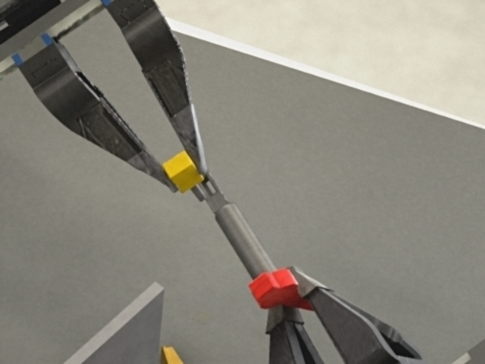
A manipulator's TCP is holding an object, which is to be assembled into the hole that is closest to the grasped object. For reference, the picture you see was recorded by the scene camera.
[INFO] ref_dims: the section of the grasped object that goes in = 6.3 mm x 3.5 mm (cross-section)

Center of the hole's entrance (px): [207, 186]
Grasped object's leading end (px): [201, 197]
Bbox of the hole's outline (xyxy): [198, 174, 216, 197]
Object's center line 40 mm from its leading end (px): [181, 170]
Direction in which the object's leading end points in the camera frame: [0.20, 0.31, 0.93]
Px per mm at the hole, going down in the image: 2.1
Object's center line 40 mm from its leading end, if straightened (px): [162, 185]

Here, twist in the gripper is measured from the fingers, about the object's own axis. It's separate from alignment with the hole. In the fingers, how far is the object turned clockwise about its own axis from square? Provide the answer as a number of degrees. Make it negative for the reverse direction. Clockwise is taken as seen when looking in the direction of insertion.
+1

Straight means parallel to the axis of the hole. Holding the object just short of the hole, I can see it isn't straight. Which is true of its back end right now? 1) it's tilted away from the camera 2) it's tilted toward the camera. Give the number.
2

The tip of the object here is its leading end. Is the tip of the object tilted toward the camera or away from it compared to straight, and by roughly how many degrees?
Away from the camera, 9°

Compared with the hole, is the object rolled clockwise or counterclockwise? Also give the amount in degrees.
0°

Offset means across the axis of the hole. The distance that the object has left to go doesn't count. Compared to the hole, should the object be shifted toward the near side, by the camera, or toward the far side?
Toward the far side, 7.4 mm.

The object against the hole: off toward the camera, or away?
toward the camera
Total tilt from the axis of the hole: 16°
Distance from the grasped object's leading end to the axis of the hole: 0.94 cm
